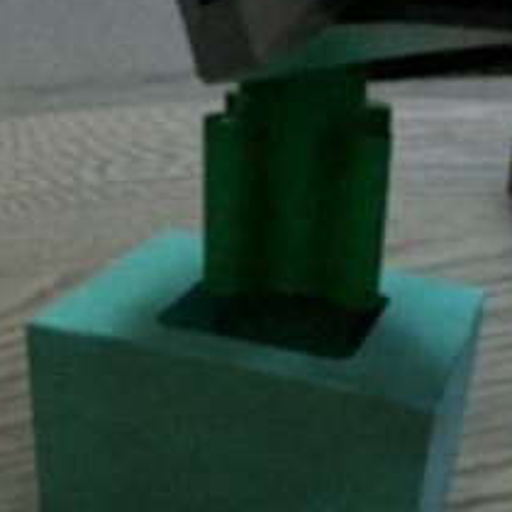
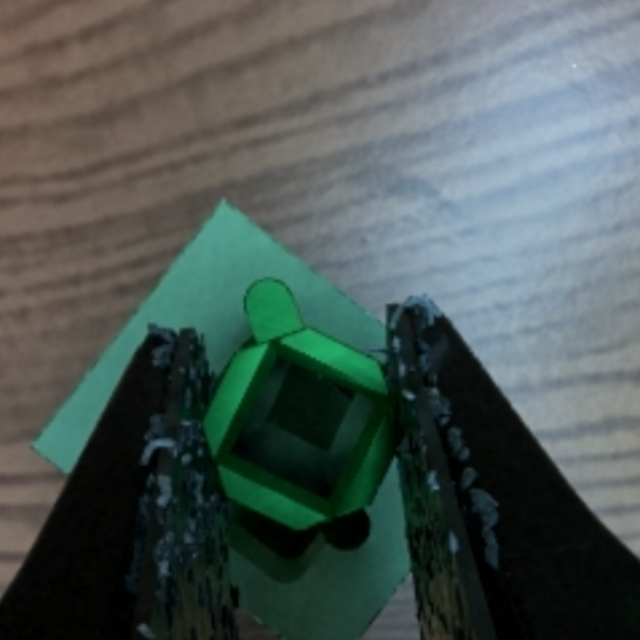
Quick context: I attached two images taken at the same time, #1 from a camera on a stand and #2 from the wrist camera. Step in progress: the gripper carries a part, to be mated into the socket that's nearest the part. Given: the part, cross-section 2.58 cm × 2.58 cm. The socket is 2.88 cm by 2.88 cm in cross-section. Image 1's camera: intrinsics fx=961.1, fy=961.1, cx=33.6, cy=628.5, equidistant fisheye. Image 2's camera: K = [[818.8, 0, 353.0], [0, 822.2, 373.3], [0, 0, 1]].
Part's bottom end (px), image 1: (296, 271)
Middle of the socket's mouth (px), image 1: (278, 306)
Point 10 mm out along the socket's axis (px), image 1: (281, 242)
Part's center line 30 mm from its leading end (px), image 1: (303, 81)
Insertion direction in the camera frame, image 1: [0.07, 0.75, 0.65]
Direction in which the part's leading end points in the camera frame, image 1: [0.07, 0.74, 0.67]
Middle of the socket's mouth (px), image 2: (273, 459)
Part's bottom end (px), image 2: (311, 404)
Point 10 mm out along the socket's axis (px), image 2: (269, 466)
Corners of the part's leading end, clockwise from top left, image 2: (271, 288), (425, 364), (351, 518), (196, 444)
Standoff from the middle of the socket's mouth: 2 mm
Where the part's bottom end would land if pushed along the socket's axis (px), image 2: (311, 403)
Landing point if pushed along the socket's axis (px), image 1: (295, 284)

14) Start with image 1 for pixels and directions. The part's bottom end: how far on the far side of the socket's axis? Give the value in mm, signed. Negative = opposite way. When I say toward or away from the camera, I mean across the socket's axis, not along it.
10

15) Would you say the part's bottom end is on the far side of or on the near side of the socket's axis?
Far side

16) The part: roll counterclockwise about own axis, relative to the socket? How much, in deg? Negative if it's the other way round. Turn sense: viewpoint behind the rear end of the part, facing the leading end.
12

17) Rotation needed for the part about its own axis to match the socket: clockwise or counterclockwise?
Clockwise

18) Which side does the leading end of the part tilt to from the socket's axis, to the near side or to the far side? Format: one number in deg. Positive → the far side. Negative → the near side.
1

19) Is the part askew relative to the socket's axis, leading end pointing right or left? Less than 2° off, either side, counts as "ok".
ok

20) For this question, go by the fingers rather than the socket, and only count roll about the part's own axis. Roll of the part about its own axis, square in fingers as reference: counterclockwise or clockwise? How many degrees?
Clockwise, 32°

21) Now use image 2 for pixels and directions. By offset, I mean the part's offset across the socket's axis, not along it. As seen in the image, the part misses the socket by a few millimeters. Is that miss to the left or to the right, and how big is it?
To the right, 6 mm

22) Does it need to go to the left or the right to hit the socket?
left
